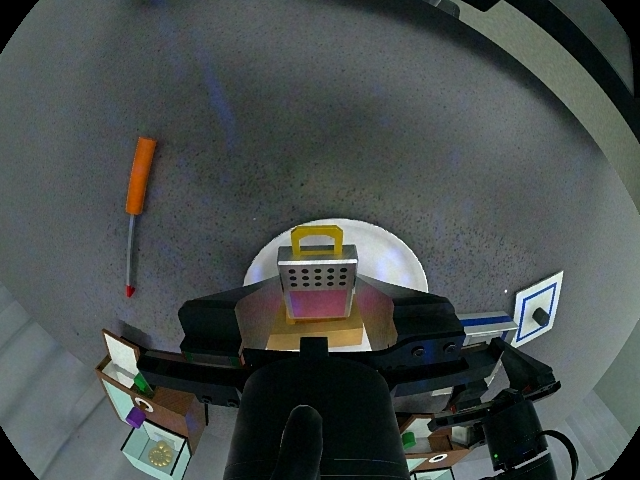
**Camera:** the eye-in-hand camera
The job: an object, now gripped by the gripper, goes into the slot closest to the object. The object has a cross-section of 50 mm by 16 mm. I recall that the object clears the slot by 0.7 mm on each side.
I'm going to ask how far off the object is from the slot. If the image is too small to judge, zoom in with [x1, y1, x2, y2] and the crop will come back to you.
[260, 190, 410, 340]
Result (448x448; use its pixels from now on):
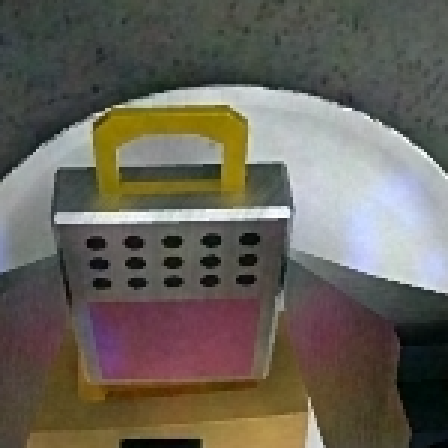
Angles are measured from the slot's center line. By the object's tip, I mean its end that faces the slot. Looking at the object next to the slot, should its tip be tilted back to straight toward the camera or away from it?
Its tip should be tilted back away from the camera.
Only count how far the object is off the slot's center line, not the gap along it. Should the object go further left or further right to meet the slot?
left
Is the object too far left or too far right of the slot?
right
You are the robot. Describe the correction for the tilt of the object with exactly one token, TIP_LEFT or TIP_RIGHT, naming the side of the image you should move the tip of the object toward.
TIP_RIGHT
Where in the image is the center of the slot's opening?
[167, 367]
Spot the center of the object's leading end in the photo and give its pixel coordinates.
[175, 360]
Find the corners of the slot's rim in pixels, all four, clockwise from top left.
[79, 346], [255, 331], [261, 388], [78, 402]
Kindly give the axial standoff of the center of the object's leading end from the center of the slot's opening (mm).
4.9 mm
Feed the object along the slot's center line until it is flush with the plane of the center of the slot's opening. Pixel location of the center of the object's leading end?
[177, 367]
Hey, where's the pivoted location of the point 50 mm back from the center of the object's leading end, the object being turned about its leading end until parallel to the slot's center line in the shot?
[149, 273]
